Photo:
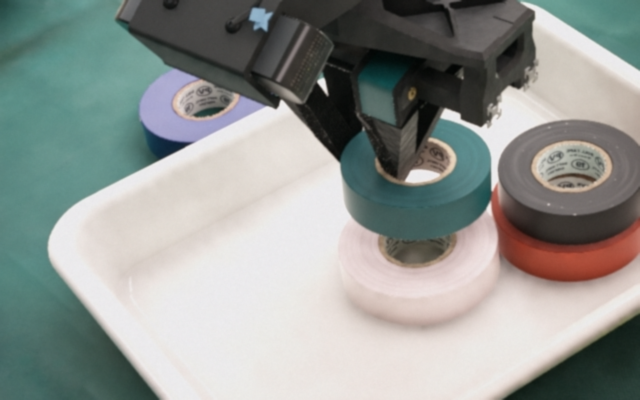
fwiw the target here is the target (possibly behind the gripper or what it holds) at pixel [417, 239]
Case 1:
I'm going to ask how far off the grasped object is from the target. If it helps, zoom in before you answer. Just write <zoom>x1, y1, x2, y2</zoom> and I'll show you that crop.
<zoom>240, 50, 560, 370</zoom>
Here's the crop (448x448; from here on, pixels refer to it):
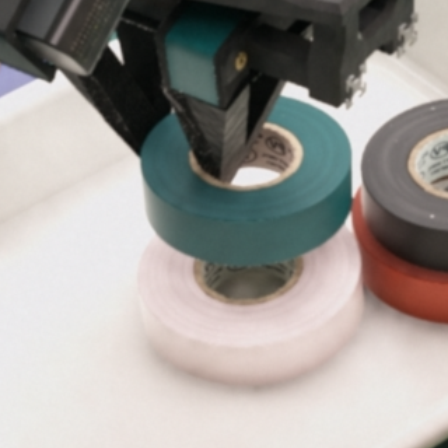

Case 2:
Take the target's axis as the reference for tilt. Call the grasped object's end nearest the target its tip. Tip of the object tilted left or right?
Left

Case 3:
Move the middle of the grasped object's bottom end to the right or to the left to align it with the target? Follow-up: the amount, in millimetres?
left, 2 mm

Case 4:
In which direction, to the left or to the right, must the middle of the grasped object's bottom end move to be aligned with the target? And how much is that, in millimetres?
left, 2 mm

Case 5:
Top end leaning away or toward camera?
away

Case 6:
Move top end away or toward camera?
toward

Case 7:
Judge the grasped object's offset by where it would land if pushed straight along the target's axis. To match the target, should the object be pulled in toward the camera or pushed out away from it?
Pulled in

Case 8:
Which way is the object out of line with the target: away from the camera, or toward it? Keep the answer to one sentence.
It is out of line away from the camera.

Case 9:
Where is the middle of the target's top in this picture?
[248, 265]

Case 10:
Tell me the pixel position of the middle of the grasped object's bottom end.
[247, 198]

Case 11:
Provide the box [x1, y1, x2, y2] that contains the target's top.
[137, 192, 361, 344]

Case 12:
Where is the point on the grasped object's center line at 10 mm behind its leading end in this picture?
[246, 175]

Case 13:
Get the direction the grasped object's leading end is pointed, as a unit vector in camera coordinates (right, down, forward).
[0.08, 0.78, 0.62]

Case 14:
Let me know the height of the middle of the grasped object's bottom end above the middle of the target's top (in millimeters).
20 mm

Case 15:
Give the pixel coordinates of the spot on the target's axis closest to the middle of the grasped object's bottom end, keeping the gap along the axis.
[242, 220]
